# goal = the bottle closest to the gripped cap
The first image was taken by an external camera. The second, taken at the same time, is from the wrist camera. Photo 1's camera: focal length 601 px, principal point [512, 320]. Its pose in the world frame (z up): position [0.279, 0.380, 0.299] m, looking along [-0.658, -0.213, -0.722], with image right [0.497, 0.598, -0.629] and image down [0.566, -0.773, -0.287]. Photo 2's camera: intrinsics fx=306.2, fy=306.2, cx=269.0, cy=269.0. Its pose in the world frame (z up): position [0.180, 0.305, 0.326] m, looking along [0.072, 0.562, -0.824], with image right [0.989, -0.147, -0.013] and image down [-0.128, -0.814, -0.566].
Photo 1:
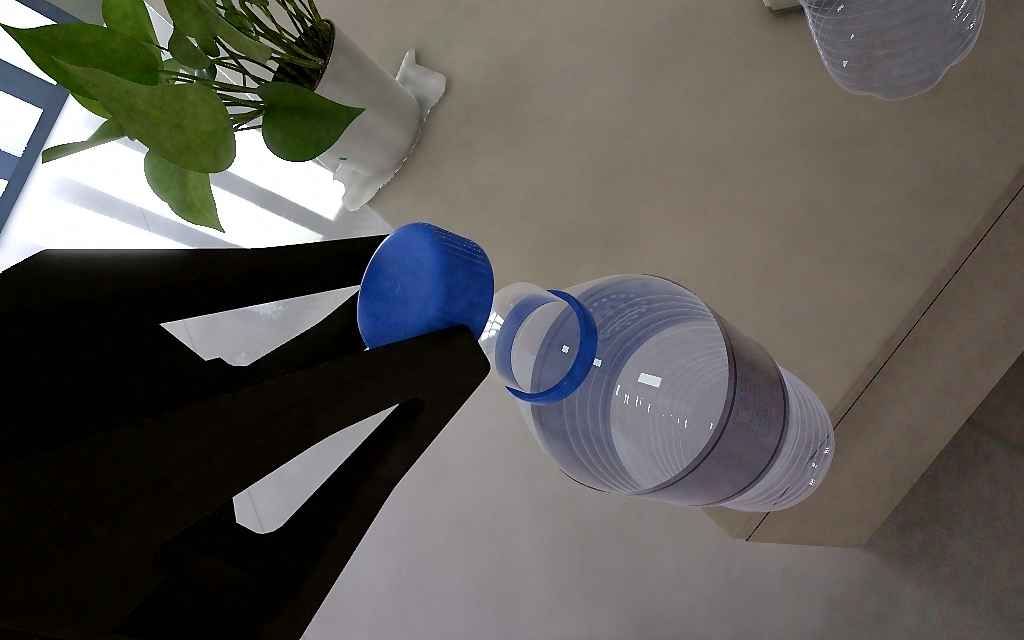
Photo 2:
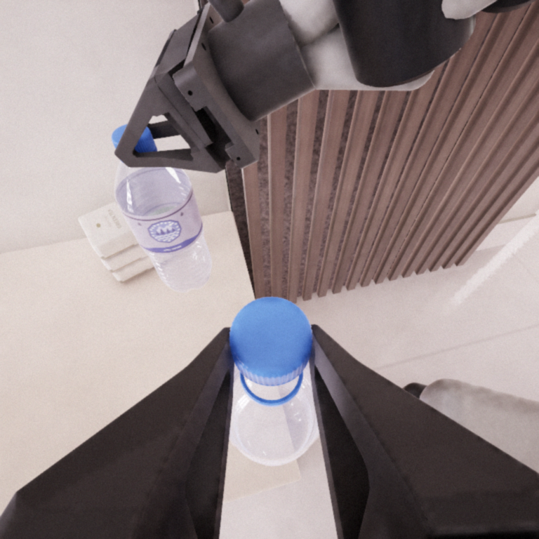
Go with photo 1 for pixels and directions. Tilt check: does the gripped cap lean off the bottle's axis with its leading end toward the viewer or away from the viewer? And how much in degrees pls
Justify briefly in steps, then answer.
Leading end at [445, 304]
10 mm back along its center line: [408, 291]
If it were straight, that would be at [410, 289]
The difference has a component of 1.0 px away from the viewer
At about 2.96 px/mm, that's 1.0 / 2.96 = 0.3 mm
Its back end leans asin(0.3 / 10) = 2° that way, so its leading end points toward the viewer
Final answer: toward, 2°
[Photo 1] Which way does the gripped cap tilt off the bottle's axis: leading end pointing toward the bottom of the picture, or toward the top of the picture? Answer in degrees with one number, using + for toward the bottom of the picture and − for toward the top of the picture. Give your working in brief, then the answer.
Leading end at [445, 304]
10 mm back along its center line: [408, 291]
If it were straight, that would be at [410, 289]
The difference has a component of 3.0 px toward the bottom of the picture
At about 4.93 px/mm, that's 3.0 / 4.93 = 0.6 mm
Its back end leans asin(0.6 / 10) = 3° that way, so its leading end points toward the top of the picture
Final answer: -3
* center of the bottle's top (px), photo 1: [511, 332]
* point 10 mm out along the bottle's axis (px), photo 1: [484, 320]
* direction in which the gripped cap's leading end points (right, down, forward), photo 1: [0.67, 0.24, 0.70]
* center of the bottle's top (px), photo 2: [271, 363]
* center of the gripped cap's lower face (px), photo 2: [271, 344]
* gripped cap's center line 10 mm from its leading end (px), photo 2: [270, 336]
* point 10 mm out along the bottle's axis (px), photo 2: [271, 355]
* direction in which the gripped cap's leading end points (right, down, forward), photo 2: [0.01, 0.51, 0.86]
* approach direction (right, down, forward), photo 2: [0.01, 0.57, 0.82]
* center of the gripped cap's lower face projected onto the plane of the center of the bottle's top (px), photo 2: [271, 363]
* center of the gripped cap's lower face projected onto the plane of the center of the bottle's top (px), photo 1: [511, 332]
